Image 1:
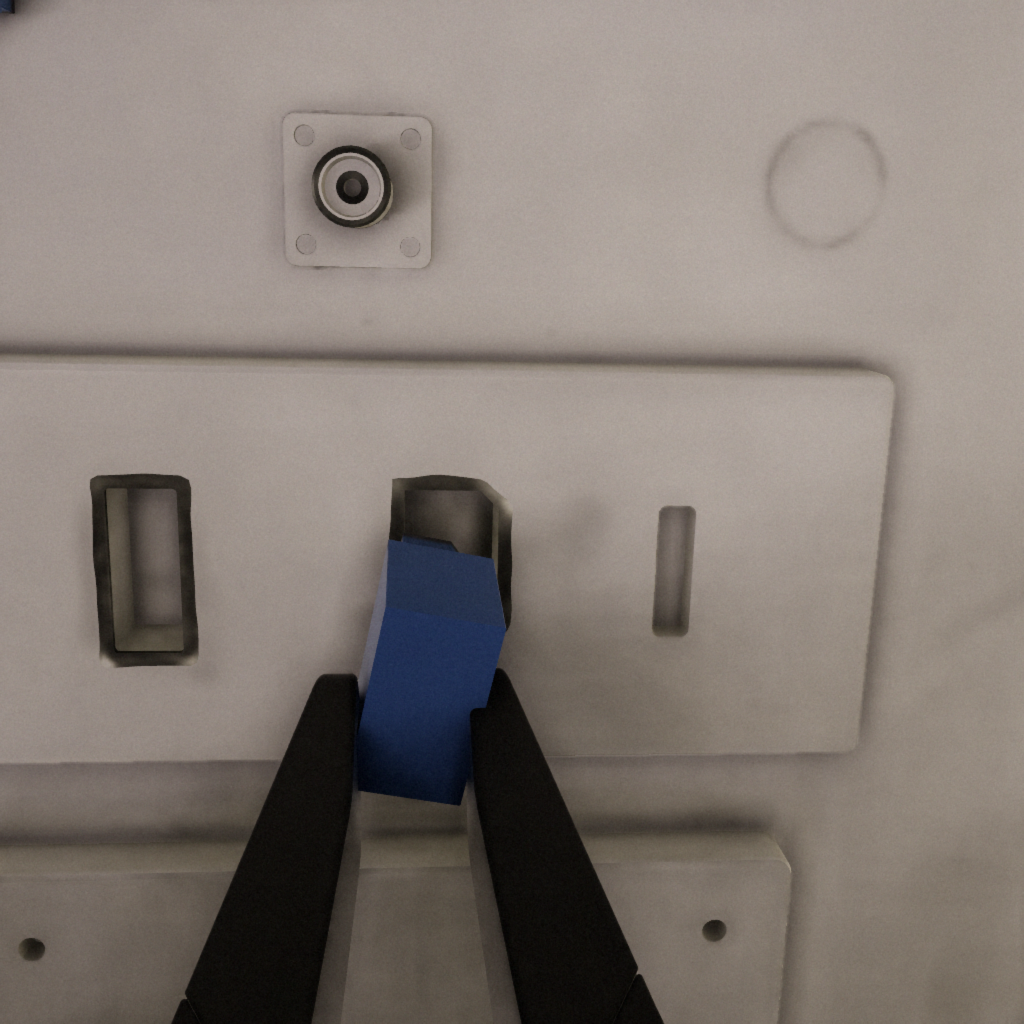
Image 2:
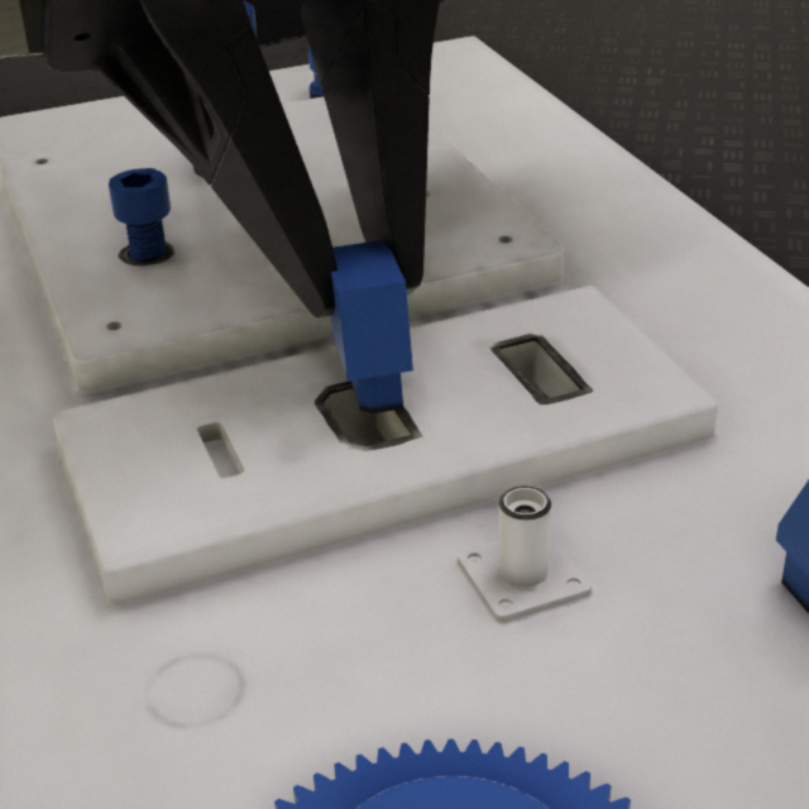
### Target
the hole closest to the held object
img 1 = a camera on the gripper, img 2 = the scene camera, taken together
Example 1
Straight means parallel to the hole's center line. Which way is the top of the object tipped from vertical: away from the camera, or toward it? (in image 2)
away

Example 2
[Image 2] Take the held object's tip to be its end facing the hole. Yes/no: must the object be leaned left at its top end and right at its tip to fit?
no

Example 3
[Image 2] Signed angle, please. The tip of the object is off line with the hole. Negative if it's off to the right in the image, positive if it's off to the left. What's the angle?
-3°

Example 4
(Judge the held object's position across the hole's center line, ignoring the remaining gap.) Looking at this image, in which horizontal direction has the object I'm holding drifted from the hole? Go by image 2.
To the right.

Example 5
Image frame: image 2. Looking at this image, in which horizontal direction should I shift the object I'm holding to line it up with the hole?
To the left.

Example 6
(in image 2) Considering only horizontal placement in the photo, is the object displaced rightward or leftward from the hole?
It's displaced rightward.

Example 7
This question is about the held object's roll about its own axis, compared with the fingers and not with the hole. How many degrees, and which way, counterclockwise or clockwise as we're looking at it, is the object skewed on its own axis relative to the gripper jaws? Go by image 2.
12 degrees clockwise

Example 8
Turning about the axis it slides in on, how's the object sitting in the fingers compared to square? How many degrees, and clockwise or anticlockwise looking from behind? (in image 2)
12 degrees clockwise

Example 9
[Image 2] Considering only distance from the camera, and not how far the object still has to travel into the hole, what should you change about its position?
Move it closer to the camera

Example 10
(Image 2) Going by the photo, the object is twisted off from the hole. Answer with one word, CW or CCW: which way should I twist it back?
CCW
